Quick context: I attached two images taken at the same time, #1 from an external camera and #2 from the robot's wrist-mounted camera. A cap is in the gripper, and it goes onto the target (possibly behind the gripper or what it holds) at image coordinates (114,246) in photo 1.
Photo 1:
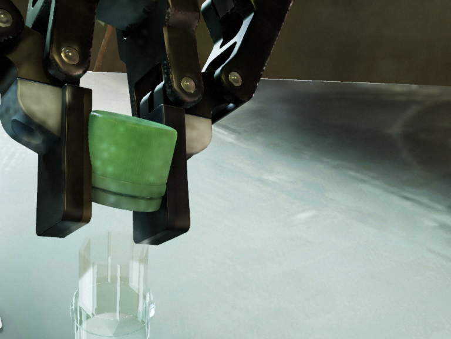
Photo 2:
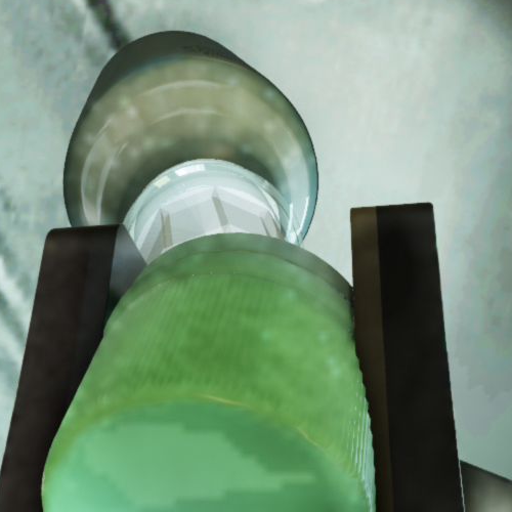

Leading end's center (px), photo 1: (116, 199)
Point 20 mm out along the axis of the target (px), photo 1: (115, 186)
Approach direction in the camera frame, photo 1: [-0.09, 0.91, 0.42]
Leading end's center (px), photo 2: (246, 346)
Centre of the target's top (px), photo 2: (224, 312)
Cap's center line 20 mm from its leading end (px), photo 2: (207, 503)
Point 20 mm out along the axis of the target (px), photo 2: (244, 388)
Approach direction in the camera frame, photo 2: [-0.10, -0.13, 0.99]
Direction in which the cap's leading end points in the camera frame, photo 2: [0.17, -0.35, 0.92]
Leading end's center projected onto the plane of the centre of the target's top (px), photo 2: (228, 286)
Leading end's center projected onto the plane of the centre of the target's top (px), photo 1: (115, 252)
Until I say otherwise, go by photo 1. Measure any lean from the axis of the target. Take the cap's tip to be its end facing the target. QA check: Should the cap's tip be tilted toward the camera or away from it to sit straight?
The tip should be tilted 16.2° away from the camera.
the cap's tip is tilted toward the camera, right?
yes
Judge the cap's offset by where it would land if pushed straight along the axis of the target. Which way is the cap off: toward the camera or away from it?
Toward the camera, 3.1 mm.
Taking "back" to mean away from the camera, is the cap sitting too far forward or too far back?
too far forward
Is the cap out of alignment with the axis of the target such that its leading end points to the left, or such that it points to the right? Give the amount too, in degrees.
Left, 11.8 deg
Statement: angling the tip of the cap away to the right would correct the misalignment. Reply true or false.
true
